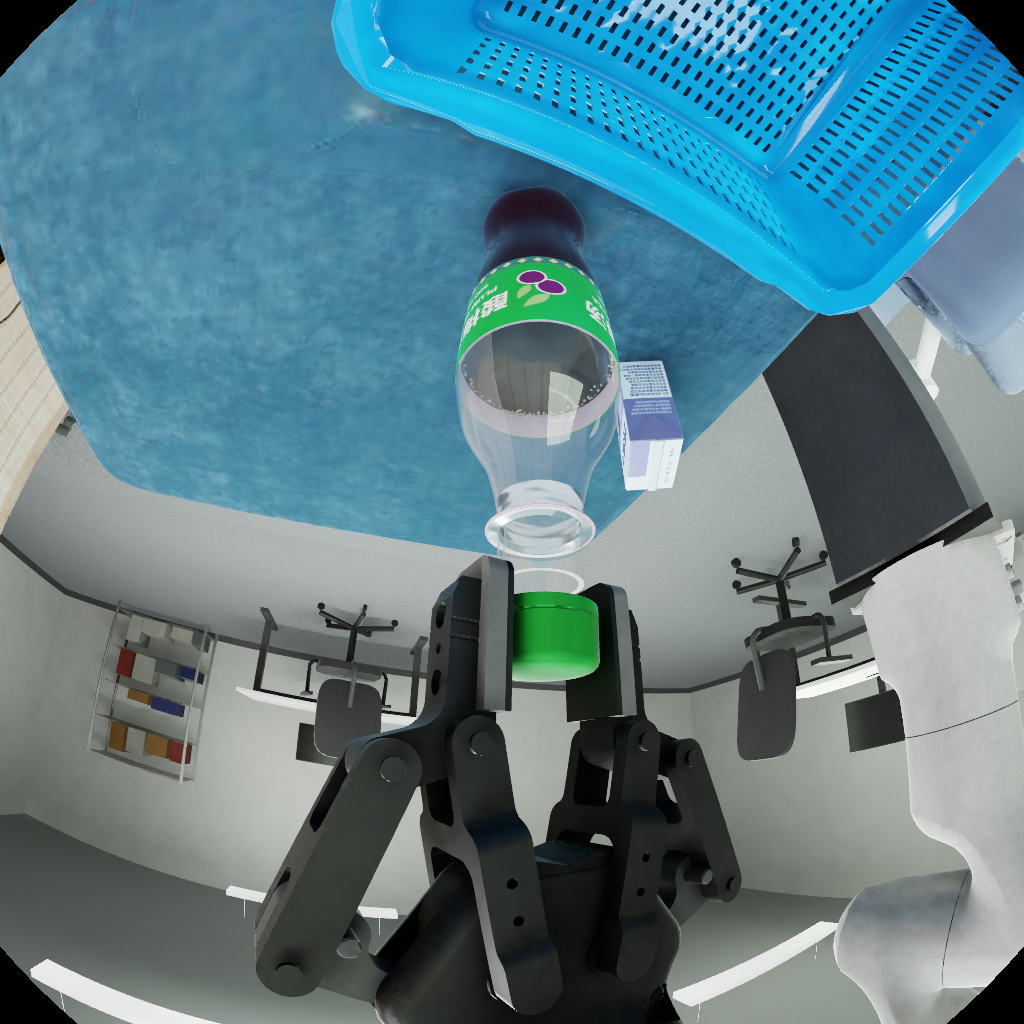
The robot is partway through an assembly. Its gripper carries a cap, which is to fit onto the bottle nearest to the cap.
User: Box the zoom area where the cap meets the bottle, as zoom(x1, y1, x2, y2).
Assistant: zoom(430, 530, 600, 700)
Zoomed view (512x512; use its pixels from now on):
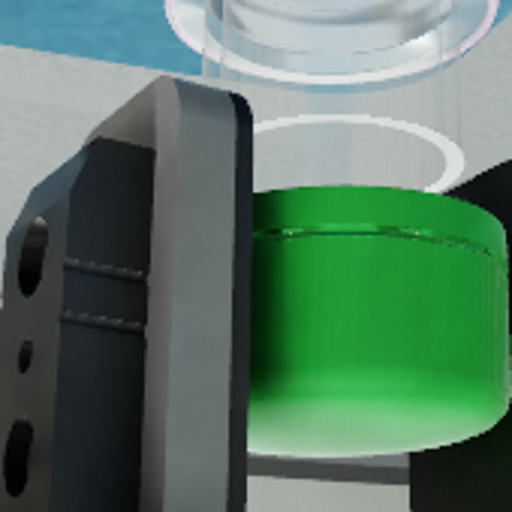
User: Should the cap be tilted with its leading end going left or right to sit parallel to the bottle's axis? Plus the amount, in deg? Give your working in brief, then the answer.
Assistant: Leading end at (334, 244)
10 mm back along its center line: (336, 352)
If it were straight, that would be at (334, 351)
The difference has a component of 1.8 px right
At about 11.49 px/mm, that's 1.8 / 11.49 = 0.2 mm
Its back end leans asin(0.2 / 10) = 1° that way, so its leading end points left
=> right, 1°
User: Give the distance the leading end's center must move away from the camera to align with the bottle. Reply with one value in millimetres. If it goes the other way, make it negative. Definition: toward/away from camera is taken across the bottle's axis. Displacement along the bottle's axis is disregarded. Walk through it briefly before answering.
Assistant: Leading end at (334, 244), bottle at (331, 167)
Gap along the axis ≈ 8.5 mm
Pushed straight on, it lands at (334, 156)
Its miss has a component of 11.1 px toward the camera
Scale that way ≈ 4.02 px/mm
Offset = 11.1 / 4.02 = 2.8 mm
=> +2.8
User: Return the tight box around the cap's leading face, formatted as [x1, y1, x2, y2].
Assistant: [165, 184, 505, 292]
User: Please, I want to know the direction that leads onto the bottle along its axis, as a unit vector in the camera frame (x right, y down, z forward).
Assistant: [0.02, -0.86, 0.51]
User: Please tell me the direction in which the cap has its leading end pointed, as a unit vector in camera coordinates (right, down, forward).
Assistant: [0.01, -0.86, 0.51]
